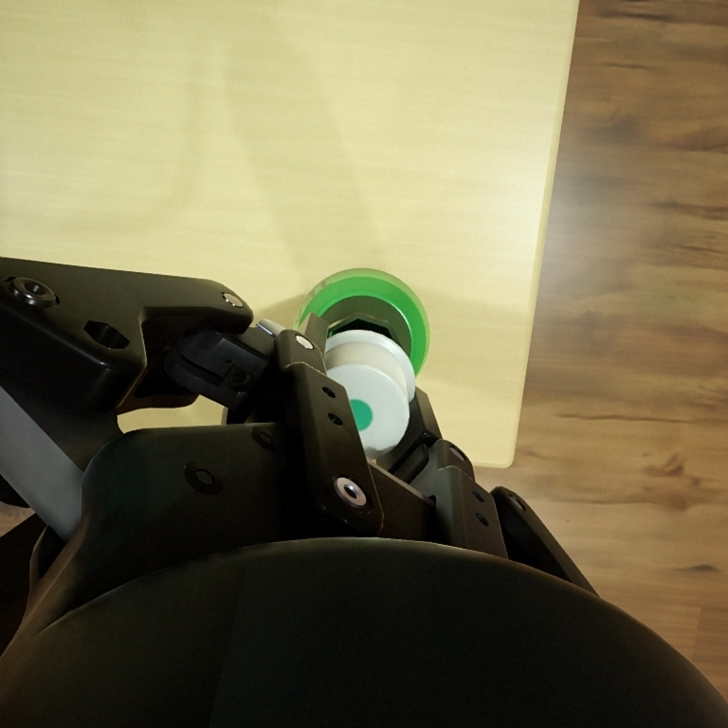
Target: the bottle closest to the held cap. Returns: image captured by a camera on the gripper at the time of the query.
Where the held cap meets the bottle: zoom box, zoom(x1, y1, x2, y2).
zoom(280, 240, 500, 460)
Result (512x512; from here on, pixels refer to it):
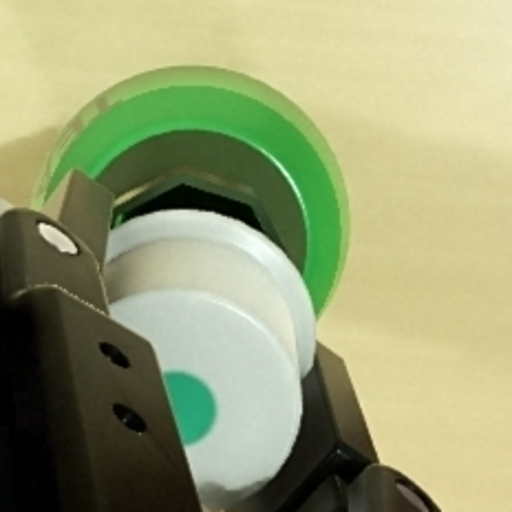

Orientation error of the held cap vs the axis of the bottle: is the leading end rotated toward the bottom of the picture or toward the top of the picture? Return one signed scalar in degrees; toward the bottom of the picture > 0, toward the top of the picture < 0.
-11

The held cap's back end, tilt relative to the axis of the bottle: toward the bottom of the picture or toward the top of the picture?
Down

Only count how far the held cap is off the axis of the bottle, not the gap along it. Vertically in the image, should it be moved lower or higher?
Higher

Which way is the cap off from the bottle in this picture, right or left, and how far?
Left, 0.8 mm

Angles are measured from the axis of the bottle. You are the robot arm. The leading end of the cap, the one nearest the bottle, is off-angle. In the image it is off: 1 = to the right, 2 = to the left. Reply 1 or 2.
1

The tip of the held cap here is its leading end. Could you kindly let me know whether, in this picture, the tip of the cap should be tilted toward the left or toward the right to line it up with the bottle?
The tip should be tilted toward the left.
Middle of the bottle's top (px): (190, 277)
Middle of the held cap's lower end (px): (183, 334)
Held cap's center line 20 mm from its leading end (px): (175, 397)
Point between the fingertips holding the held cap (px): (169, 318)
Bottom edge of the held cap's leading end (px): (185, 453)
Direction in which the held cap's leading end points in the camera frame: [0.04, -0.34, 0.94]
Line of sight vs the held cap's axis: 22 degrees
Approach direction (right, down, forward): [0.00, -0.15, 0.99]

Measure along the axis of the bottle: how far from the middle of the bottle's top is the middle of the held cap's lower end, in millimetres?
Unclear when looking along the axis: roughly 0 to 14 mm. A look from the side would settle it.
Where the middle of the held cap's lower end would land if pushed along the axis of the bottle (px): (184, 328)
